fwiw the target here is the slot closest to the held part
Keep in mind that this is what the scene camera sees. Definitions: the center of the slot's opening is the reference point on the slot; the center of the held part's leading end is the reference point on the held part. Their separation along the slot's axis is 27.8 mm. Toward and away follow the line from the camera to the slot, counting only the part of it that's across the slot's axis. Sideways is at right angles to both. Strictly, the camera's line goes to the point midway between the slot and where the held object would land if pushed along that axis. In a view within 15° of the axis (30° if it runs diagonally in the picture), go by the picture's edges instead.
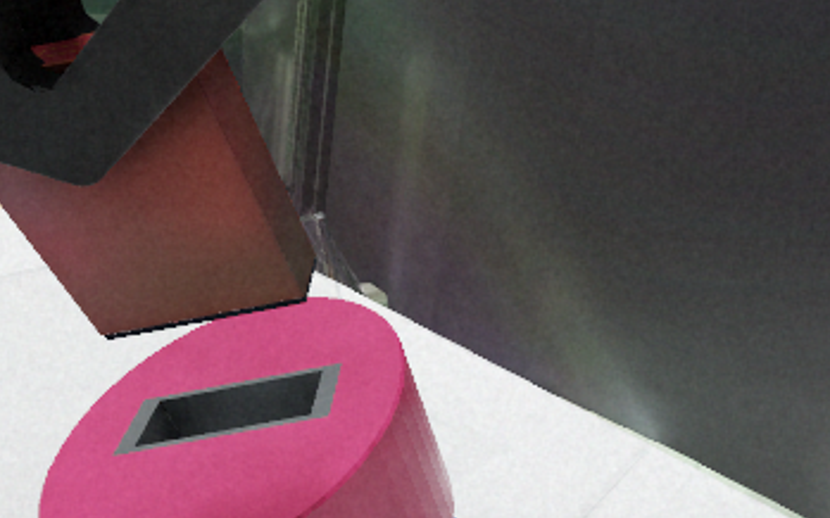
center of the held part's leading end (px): (215, 299)
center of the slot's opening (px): (231, 407)
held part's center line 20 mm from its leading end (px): (155, 199)
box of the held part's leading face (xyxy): [104, 260, 319, 342]
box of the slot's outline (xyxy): [134, 370, 322, 447]
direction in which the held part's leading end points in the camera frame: [0.17, 0.81, 0.57]
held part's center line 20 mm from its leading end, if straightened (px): (160, 191)
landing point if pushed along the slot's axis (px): (278, 421)
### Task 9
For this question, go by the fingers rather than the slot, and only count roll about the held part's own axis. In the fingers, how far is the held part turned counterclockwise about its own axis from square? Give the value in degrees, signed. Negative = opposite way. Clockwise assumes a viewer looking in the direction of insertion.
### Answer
1
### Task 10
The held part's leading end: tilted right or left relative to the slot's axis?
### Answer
right
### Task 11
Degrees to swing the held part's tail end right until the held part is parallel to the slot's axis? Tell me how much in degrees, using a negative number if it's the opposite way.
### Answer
3
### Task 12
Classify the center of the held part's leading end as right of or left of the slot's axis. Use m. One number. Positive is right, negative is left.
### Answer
0.0056
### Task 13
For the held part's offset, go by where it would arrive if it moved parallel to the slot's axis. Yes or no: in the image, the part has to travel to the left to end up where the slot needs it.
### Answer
Yes
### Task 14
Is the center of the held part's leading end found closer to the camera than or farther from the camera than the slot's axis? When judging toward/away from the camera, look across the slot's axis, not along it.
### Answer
closer
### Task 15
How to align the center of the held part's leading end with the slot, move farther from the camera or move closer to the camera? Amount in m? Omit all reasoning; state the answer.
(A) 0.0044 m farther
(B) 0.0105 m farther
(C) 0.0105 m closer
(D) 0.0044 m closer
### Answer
B
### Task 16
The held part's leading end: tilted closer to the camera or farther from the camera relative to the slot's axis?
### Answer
farther
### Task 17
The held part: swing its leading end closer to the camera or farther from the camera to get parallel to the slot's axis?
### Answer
closer
